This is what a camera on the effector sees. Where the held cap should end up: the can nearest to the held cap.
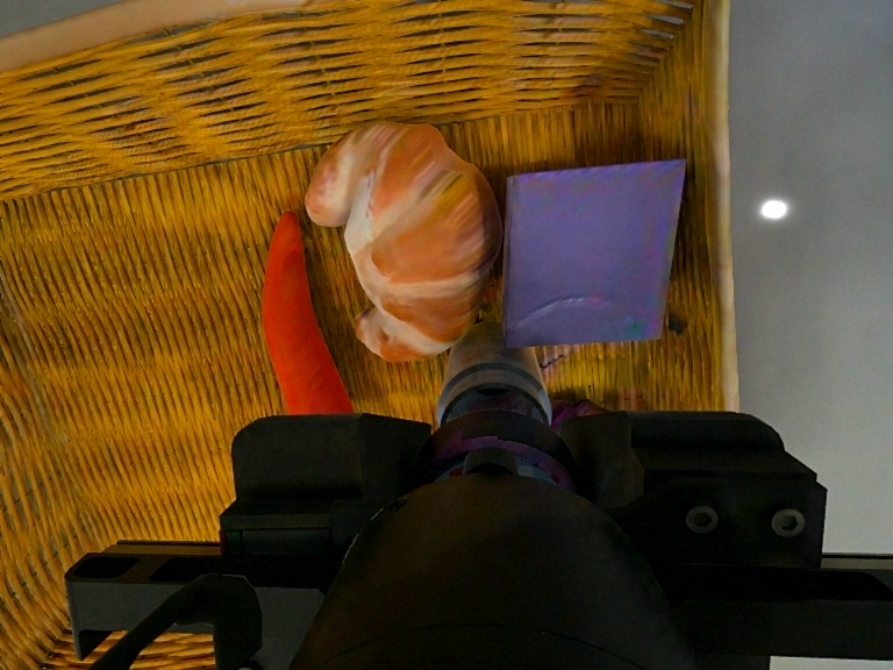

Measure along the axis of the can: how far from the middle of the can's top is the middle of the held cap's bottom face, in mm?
28.5 mm

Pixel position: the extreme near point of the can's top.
[492, 381]

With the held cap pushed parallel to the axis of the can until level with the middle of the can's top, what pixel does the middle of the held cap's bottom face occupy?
[493, 434]

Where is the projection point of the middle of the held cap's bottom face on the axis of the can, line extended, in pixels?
[495, 478]

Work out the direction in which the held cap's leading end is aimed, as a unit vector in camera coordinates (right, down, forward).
[0.09, -0.34, 0.94]

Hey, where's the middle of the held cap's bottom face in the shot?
[494, 480]

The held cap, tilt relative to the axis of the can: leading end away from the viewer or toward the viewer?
toward

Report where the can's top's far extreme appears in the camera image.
[495, 482]

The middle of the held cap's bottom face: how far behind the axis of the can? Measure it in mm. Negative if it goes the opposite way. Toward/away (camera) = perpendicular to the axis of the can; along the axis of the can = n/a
+0.5

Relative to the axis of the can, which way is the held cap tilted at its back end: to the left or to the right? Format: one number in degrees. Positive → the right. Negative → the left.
-0.7

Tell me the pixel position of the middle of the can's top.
[494, 433]
